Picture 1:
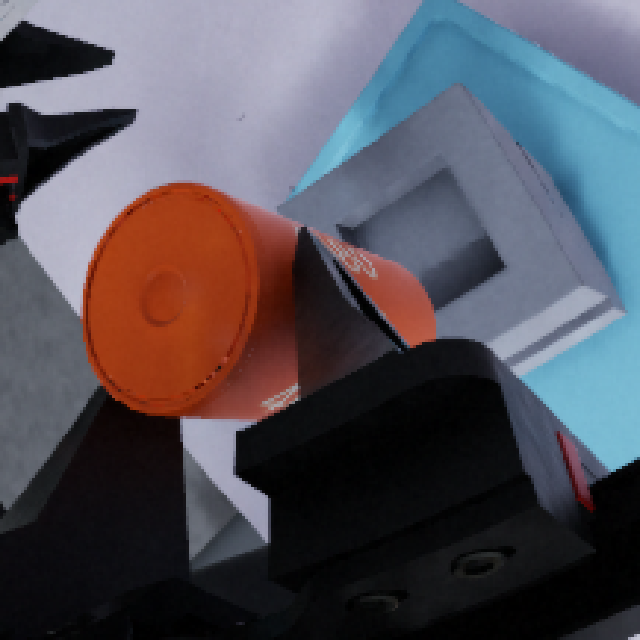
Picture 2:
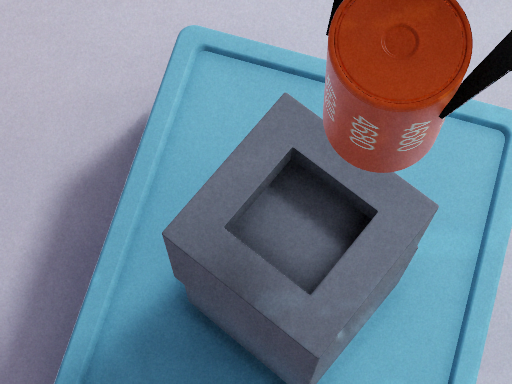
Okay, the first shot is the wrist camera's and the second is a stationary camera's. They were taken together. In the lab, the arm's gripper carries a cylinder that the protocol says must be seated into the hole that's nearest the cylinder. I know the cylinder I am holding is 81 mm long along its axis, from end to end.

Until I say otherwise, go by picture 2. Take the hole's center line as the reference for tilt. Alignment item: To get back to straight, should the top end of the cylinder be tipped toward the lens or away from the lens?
The top end should be tipped 6° away from the lens.
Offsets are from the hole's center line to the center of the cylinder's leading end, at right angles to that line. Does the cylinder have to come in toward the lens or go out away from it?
in
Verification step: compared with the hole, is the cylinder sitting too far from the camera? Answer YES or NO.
YES
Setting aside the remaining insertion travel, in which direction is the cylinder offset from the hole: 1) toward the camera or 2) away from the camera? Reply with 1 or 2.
2
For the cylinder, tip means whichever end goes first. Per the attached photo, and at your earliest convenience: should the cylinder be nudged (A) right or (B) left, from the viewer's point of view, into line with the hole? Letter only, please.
B
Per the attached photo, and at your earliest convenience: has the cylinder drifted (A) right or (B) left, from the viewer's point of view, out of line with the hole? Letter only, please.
A
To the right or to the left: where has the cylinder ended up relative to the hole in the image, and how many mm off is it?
To the right, 22.9 mm
